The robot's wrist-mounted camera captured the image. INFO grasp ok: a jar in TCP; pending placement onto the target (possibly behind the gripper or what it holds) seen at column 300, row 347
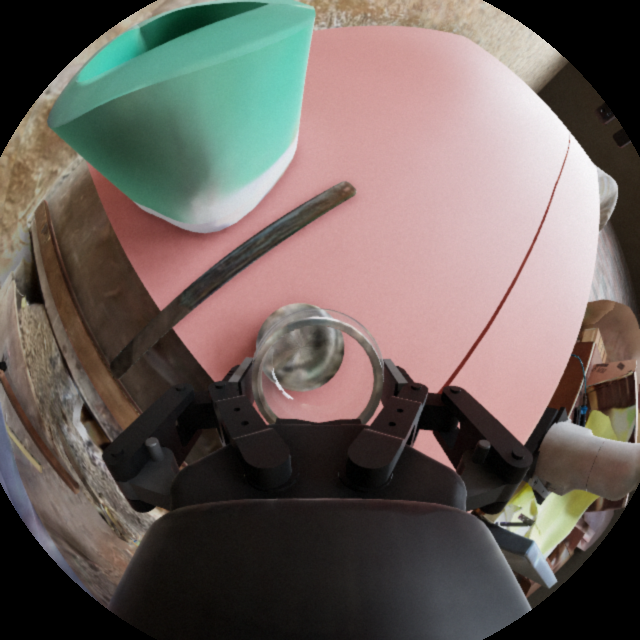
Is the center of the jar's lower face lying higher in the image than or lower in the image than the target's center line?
Lower

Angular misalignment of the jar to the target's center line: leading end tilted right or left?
Right

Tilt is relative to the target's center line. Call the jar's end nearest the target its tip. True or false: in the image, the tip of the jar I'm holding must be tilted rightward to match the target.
False

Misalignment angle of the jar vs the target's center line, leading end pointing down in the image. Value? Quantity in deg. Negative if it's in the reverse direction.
-7

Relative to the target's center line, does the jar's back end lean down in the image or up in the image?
Down
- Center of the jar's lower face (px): [318, 362]
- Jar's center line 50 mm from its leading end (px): [317, 379]
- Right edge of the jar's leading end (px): [366, 362]
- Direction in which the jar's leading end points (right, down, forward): [0.01, -0.02, 1.00]

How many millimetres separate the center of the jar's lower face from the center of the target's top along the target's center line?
Unclear when looking along the axis: about 0 to 10 mm. A look from the side would help.
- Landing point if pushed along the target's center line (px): [317, 361]
